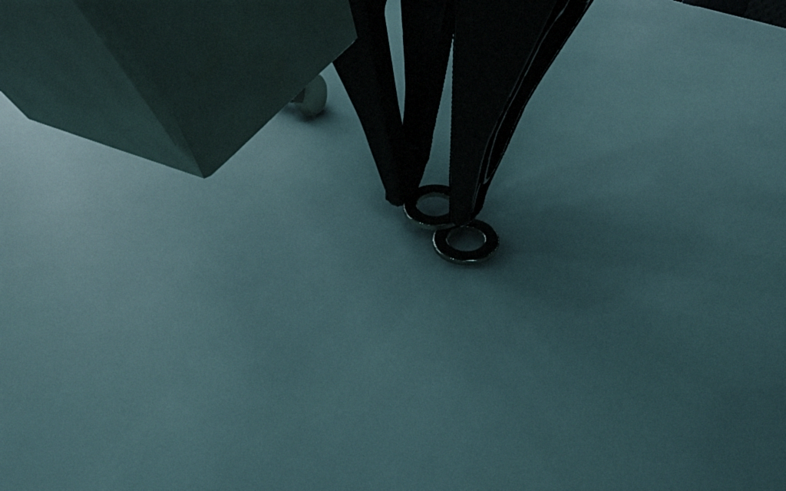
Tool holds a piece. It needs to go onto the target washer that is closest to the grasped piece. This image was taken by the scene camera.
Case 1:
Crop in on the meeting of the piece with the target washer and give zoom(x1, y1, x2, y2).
zoom(360, 90, 560, 290)
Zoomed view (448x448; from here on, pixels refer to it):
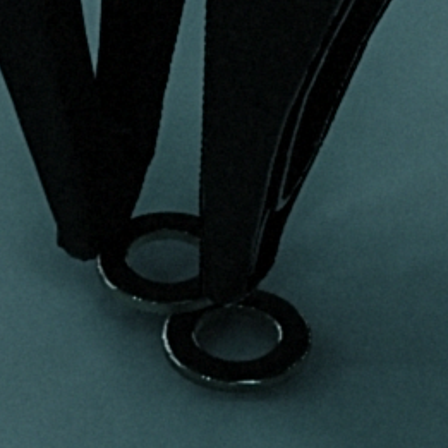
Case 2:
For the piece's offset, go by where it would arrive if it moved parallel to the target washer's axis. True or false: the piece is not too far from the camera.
False
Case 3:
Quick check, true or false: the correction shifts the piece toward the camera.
True
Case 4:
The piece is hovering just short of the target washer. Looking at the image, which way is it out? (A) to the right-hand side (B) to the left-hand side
B
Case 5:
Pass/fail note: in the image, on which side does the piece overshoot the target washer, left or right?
Left
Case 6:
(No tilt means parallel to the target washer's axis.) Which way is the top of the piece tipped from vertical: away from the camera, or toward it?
toward
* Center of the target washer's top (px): (236, 331)
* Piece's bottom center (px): (167, 265)
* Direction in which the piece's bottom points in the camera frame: [0.04, 0.71, 0.71]
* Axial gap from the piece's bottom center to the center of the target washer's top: 3 mm
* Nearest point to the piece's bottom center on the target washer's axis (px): (237, 314)
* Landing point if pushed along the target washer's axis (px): (167, 282)
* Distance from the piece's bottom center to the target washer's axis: 14 mm
